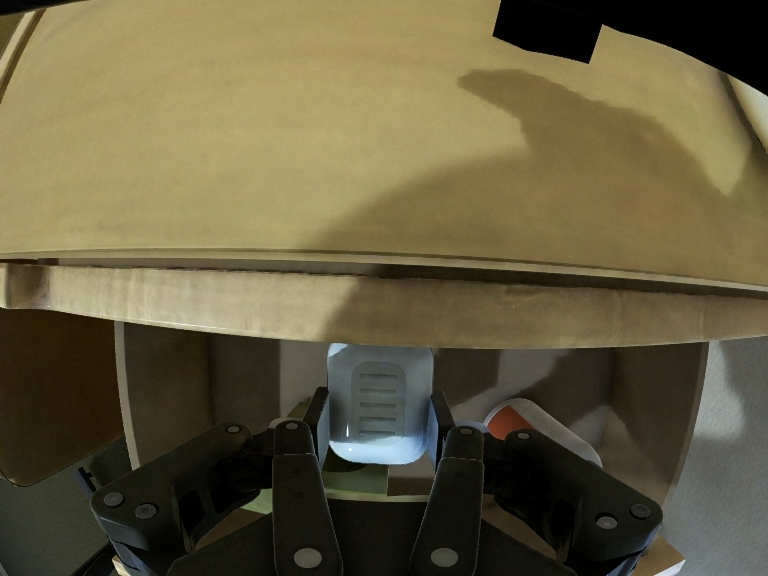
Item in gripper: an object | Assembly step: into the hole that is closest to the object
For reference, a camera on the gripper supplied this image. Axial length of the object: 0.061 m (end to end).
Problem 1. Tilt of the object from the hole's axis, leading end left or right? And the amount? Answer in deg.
Right, 1°
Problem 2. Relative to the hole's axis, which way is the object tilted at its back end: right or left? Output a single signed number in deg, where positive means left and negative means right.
1
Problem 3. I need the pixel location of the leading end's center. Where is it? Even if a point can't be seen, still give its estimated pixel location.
(377, 462)
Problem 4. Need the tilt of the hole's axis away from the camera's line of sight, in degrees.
61°
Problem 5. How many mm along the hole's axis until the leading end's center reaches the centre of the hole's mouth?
3.8 mm
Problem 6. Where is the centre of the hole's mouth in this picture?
(318, 457)
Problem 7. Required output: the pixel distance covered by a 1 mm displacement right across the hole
2.1
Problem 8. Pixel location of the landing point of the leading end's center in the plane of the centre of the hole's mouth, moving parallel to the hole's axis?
(377, 469)
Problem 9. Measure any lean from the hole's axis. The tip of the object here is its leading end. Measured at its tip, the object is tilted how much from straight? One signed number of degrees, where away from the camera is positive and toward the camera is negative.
-4°
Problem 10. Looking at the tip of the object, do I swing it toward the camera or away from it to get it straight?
Away
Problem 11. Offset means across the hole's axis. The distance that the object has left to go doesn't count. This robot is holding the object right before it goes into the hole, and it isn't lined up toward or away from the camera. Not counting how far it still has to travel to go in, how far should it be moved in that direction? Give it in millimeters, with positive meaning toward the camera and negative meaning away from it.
-9.3 mm
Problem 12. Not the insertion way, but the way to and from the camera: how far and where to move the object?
9.3 mm farther from the camera
